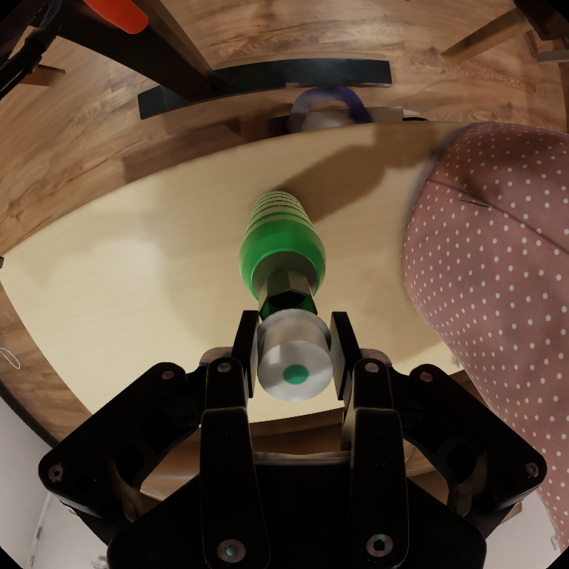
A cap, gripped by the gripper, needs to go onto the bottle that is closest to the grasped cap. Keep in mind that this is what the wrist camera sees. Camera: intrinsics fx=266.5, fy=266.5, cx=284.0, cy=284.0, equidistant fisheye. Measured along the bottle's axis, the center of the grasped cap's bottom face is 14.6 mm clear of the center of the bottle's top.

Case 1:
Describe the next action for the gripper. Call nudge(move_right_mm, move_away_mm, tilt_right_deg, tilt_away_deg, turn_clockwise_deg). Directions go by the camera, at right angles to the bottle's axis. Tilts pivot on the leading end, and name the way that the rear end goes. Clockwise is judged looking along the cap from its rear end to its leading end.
nudge(-0.3, -6.9, 0, 10, 0)
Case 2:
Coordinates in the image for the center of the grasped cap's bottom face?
(292, 343)
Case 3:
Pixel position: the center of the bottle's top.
(288, 314)
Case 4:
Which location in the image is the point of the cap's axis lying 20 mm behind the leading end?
(295, 369)
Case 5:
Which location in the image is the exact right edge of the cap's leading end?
(331, 338)
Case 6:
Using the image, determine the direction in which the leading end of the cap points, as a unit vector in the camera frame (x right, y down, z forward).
[-0.04, -0.31, 0.95]
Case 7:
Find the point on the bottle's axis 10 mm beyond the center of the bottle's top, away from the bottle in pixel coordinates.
(289, 326)
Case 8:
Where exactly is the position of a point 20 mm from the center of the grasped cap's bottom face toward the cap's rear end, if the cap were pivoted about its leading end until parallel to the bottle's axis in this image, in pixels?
(296, 375)
